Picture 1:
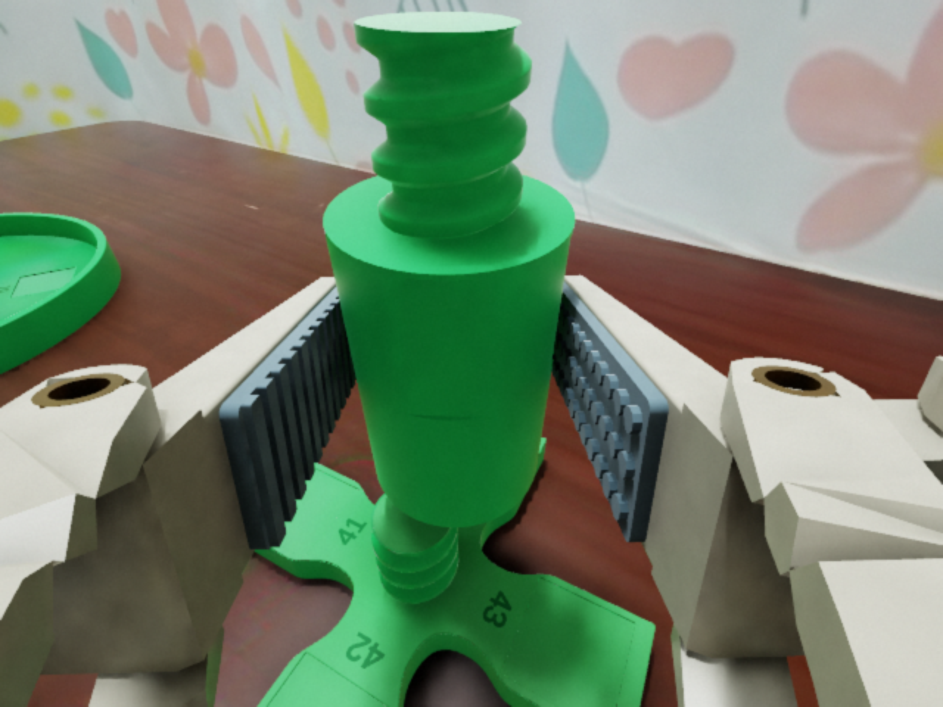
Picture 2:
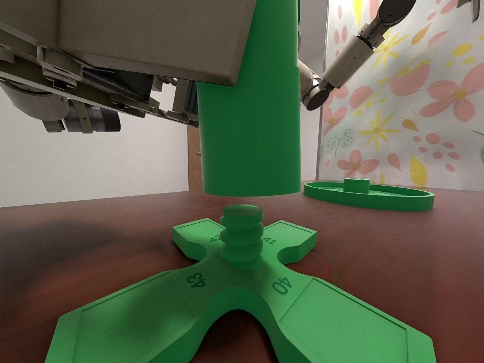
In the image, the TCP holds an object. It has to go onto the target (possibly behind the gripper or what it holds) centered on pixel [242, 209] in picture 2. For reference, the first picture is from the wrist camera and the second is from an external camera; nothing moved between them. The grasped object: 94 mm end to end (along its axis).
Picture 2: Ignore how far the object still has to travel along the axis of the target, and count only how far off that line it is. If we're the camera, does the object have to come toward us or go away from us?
away from us
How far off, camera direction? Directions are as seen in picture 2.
14 mm too close to the camera.
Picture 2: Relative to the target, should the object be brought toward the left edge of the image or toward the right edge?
It should be brought toward the left edge.
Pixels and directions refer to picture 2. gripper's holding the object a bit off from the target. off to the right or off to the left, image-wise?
to the right
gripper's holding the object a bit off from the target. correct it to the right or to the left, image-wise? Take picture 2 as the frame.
to the left
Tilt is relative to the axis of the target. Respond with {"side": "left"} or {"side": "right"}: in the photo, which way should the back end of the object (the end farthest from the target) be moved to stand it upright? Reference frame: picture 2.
{"side": "right"}
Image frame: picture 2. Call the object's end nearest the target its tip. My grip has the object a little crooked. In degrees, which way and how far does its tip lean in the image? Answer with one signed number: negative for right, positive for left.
-3.2°
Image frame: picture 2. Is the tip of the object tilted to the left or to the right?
The tip is tilted to the right.
